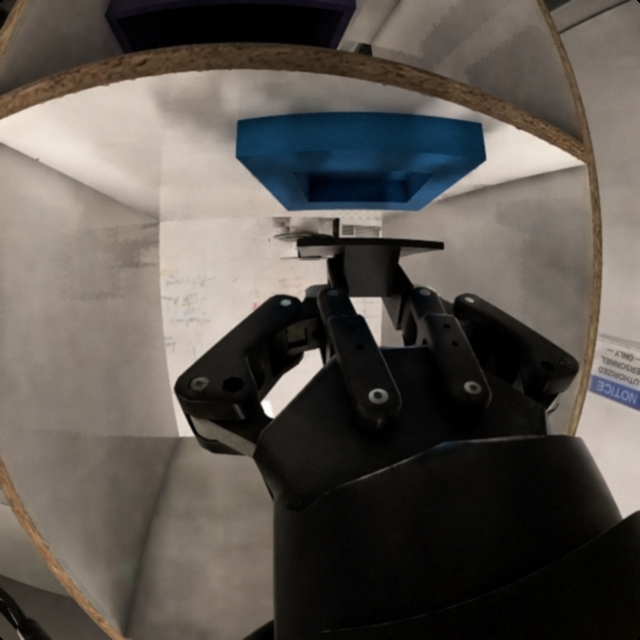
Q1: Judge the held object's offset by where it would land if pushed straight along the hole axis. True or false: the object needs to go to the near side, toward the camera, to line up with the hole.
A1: False
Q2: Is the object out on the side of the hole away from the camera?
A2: No
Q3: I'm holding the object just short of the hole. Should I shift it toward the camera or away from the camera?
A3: I should shift it away from the camera.
